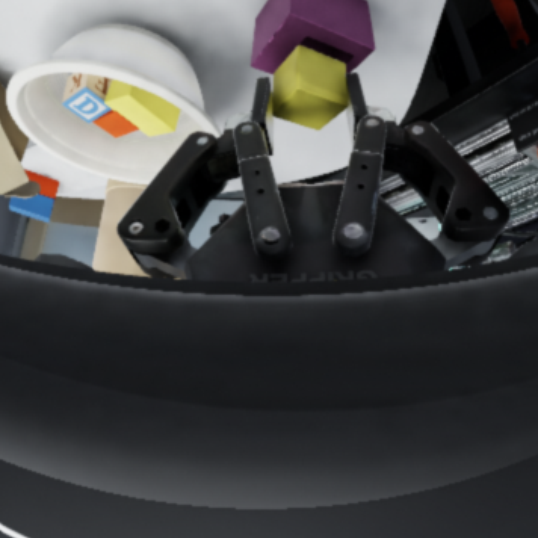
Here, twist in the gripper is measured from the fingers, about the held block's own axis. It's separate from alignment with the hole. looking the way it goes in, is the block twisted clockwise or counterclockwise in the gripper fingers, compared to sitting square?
clockwise
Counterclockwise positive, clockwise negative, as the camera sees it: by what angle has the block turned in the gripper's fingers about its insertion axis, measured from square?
-33.6°
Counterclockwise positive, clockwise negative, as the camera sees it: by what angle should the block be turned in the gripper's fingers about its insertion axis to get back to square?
33.6°
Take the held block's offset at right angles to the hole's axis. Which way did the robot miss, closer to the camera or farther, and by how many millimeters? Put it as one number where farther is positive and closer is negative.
-3.6 mm
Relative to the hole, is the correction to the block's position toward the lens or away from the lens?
Away from the lens
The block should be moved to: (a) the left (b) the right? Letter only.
b
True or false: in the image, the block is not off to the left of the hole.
False
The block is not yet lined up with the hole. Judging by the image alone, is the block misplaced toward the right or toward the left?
Toward the left
